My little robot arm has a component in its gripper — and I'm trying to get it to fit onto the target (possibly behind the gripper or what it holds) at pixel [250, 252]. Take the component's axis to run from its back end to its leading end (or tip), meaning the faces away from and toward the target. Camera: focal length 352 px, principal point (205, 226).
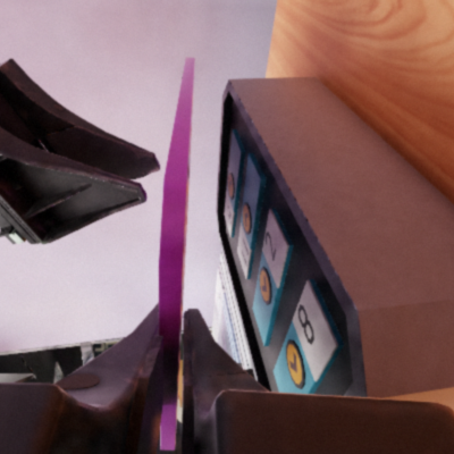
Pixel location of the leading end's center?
(187, 213)
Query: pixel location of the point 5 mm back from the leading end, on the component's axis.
(178, 212)
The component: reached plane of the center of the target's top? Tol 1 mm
no
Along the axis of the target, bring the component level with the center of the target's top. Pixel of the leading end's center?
(244, 209)
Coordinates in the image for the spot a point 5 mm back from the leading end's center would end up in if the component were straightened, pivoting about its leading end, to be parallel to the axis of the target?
(178, 214)
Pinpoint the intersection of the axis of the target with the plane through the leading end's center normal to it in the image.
(191, 258)
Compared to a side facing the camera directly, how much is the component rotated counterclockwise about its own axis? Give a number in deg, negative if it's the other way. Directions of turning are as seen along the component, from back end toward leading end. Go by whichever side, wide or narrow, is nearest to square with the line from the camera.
-33.1
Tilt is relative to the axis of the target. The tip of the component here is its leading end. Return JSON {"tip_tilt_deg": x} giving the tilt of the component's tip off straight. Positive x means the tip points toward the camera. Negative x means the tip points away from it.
{"tip_tilt_deg": 4.2}
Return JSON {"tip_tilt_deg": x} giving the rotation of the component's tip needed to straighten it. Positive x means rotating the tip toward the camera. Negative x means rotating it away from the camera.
{"tip_tilt_deg": -4.2}
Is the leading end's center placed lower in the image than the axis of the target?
no
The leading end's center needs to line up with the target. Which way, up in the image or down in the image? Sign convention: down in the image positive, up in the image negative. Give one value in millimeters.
24.6
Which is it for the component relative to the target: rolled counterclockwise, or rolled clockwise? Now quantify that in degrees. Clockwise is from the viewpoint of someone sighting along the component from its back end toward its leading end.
counterclockwise, 6.5°
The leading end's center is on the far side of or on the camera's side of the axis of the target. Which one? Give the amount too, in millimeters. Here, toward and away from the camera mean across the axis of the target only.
Unclear from this view: somewhere between 5.0 mm to the camera's side and 6.0 mm to the far side. I'd look again from closer, or from another side.
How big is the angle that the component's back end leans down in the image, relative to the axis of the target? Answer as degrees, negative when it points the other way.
-7.5
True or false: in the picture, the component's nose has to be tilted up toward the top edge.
True
